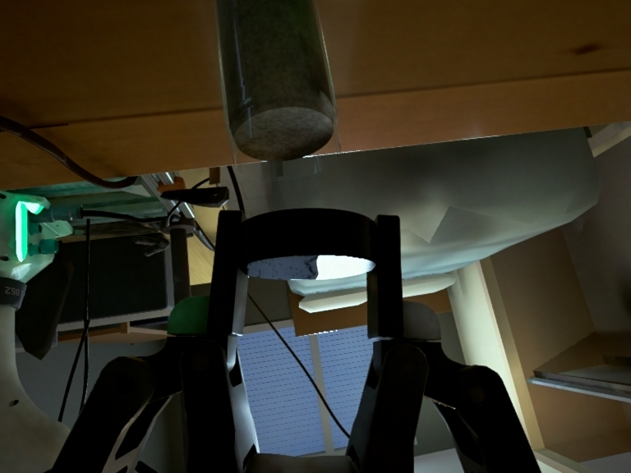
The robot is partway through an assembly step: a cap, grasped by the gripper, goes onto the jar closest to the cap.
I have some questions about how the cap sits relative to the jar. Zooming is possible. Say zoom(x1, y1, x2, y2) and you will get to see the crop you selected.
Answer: zoom(110, 0, 450, 340)
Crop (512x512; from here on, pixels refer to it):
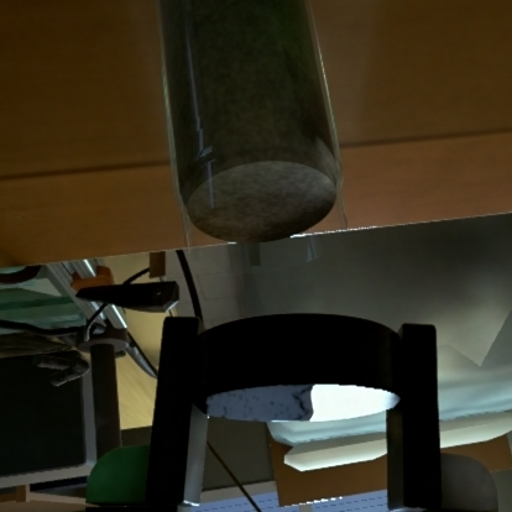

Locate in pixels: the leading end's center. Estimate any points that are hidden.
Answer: (296,346)

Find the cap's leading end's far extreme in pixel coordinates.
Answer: (299,371)

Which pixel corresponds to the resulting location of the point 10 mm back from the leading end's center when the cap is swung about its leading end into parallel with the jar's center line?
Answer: (303,391)

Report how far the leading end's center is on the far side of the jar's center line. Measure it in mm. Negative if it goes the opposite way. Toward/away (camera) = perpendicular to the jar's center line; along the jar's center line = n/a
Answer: -6.5

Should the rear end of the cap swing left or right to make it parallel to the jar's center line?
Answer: Right

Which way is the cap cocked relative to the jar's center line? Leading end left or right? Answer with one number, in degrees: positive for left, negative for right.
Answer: -7

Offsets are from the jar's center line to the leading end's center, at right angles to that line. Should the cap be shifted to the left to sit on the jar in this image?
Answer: Yes

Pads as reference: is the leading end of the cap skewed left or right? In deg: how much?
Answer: Left, 3°
